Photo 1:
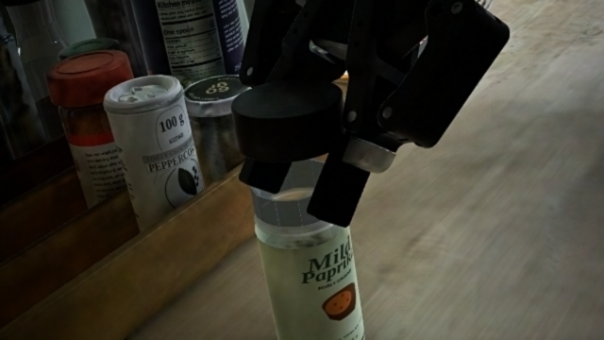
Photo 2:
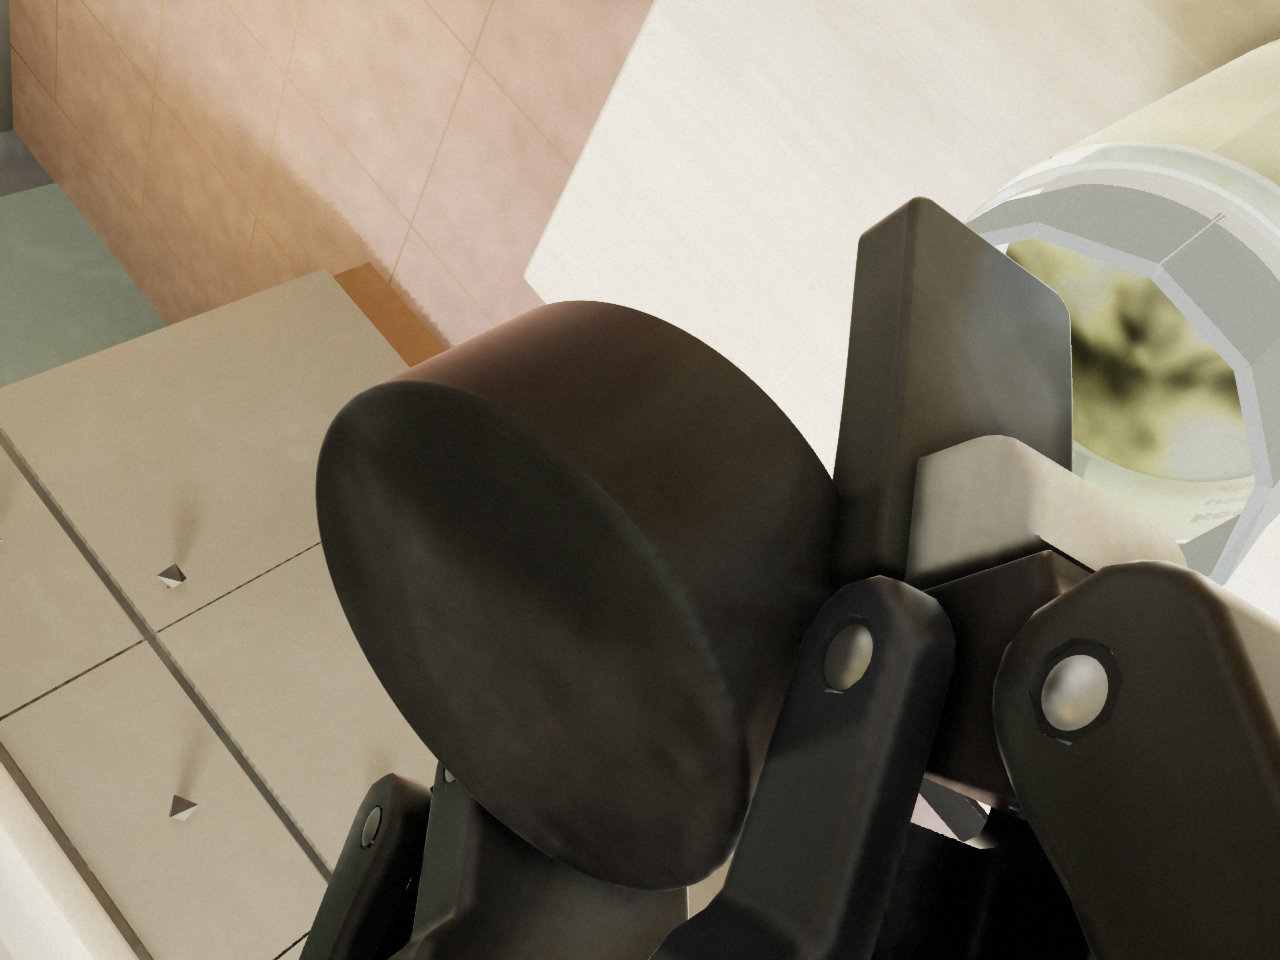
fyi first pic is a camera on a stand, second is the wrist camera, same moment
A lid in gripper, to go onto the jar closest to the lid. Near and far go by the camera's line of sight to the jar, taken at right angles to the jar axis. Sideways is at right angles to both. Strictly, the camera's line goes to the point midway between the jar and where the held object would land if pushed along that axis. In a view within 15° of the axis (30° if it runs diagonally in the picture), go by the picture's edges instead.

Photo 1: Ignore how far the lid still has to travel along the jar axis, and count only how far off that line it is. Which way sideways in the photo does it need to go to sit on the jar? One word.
left
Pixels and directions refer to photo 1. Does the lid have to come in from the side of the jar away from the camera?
No
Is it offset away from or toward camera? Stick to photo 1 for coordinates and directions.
Toward
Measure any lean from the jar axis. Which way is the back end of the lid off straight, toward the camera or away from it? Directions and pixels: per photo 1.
Away from the camera, by 2°.
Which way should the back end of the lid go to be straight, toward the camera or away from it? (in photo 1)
Toward the camera, by 2°.
